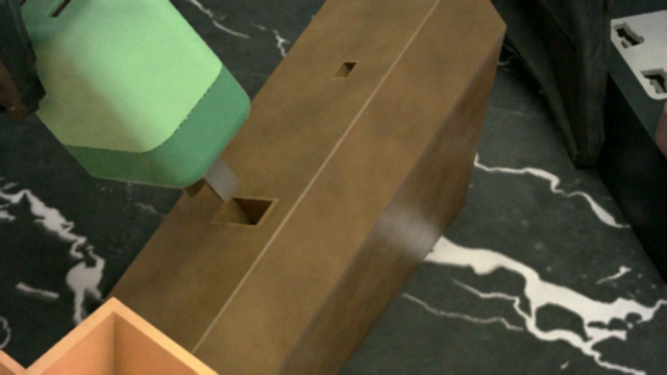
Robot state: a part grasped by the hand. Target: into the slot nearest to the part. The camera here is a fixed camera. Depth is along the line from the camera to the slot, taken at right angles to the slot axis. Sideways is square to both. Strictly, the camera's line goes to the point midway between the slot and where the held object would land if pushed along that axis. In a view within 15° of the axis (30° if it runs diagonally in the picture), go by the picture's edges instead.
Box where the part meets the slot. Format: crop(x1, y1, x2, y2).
crop(80, 10, 350, 280)
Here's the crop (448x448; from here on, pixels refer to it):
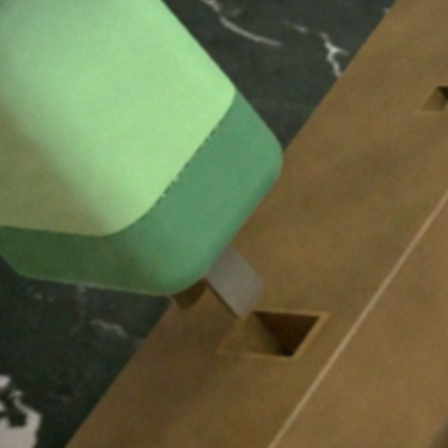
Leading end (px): [225, 301]
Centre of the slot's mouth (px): [271, 333]
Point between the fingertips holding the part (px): [5, 73]
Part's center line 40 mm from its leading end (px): [46, 95]
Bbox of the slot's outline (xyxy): [223, 310, 320, 357]
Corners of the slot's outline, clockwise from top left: [252, 310], [320, 316], [291, 357], [223, 349]
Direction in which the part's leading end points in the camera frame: [0.53, 0.66, 0.53]
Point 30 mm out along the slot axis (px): [139, 183]
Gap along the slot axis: 6.3 mm
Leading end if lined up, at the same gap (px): [244, 303]
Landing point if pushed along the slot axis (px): [251, 331]
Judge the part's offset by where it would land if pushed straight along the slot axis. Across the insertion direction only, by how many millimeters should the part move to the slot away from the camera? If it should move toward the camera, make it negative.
-4.0 mm
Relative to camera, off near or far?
Far
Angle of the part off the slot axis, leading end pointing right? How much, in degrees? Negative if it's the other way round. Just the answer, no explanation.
-1
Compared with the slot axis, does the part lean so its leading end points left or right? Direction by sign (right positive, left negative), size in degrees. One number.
-1
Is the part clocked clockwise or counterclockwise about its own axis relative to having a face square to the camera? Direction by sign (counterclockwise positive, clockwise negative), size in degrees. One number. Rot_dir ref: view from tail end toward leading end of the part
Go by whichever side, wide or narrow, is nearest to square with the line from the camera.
24
